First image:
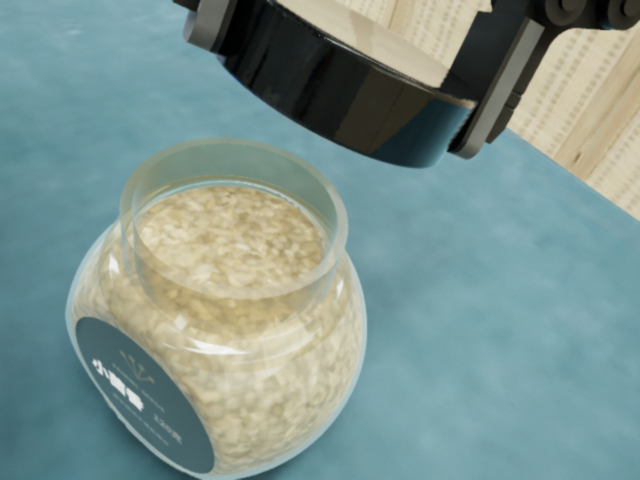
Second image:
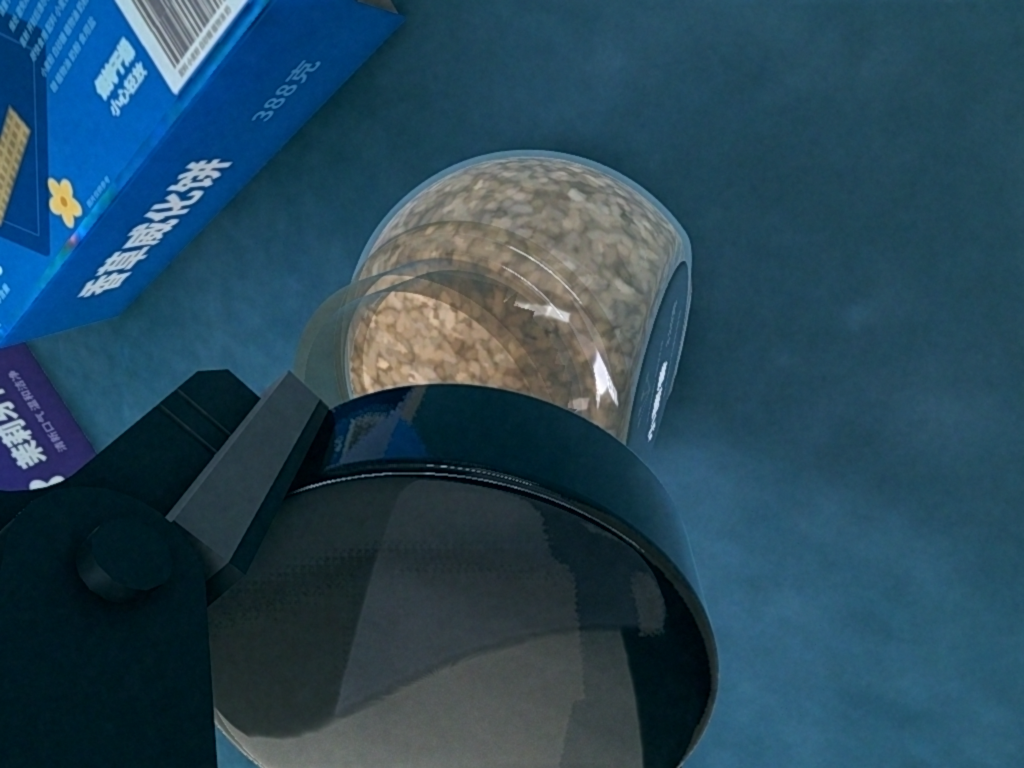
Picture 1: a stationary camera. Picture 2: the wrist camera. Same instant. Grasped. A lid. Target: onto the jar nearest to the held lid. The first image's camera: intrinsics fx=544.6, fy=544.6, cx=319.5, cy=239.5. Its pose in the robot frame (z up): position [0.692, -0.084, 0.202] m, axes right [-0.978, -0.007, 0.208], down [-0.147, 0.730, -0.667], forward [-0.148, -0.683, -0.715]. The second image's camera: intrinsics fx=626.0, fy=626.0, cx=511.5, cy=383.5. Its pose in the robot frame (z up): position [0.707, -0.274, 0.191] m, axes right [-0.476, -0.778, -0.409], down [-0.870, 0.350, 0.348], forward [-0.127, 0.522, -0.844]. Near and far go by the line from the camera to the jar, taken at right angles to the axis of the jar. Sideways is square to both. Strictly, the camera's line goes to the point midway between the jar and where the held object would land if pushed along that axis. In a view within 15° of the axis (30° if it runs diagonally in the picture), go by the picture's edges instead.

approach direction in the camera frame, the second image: [0.41, -0.35, 0.84]
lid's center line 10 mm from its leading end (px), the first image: [347, 63]
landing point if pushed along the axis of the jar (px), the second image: [533, 488]
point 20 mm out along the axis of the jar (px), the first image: [247, 149]
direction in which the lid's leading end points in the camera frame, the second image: [0.07, -0.46, 0.89]
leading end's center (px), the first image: [329, 98]

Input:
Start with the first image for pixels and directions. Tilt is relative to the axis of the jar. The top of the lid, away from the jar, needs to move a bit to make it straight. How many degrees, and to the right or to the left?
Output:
14° to the left
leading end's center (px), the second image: [463, 578]
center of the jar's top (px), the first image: [239, 207]
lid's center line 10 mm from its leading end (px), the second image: [453, 632]
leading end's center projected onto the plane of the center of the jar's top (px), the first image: [309, 176]
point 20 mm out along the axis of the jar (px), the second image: [352, 477]

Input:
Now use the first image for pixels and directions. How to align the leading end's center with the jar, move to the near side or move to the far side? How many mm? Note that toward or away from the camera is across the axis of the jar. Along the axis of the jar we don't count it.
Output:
19 mm to the near side

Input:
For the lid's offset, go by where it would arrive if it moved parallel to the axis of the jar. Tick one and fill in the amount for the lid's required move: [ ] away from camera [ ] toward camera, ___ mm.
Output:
Toward camera, 19 mm
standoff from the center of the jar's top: 27 mm

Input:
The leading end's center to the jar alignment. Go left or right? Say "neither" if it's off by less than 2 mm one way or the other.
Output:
left

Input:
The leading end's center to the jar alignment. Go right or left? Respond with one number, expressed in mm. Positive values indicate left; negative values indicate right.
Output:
18
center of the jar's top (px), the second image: [415, 429]

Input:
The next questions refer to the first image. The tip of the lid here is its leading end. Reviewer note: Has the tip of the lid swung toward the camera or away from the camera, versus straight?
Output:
The tip has swung 16° toward the camera.

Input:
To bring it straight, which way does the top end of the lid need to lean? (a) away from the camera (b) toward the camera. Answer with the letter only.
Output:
b
